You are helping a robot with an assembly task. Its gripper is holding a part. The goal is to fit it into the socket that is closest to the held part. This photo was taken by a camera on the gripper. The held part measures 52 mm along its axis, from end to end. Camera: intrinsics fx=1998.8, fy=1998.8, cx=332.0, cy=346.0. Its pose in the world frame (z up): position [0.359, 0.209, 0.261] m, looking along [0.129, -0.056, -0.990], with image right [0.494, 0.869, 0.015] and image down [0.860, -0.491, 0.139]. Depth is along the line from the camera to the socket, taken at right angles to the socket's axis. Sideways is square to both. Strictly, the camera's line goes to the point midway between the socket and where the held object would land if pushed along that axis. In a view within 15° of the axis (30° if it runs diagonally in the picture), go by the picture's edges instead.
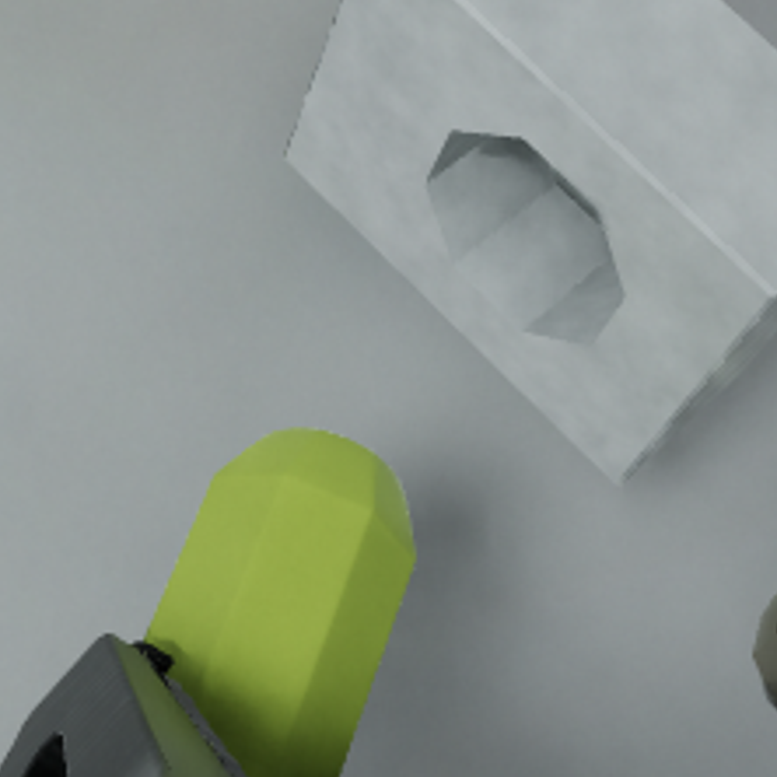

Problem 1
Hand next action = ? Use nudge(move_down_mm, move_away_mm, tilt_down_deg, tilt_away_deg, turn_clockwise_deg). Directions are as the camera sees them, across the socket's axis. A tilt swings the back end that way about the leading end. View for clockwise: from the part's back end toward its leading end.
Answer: nudge(-5.3, 1.4, -25, 5, 0)
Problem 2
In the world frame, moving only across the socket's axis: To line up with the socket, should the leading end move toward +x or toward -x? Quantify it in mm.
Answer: -x, 4.8 mm
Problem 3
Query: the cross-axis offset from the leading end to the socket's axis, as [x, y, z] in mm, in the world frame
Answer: [-4.8, -1.6, -2.0]
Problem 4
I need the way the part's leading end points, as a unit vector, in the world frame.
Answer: [-0.45, 0.64, -0.62]
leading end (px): (332, 467)
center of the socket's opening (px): (521, 239)
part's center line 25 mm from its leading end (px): (233, 720)
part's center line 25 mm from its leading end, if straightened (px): (121, 642)
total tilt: 26 degrees
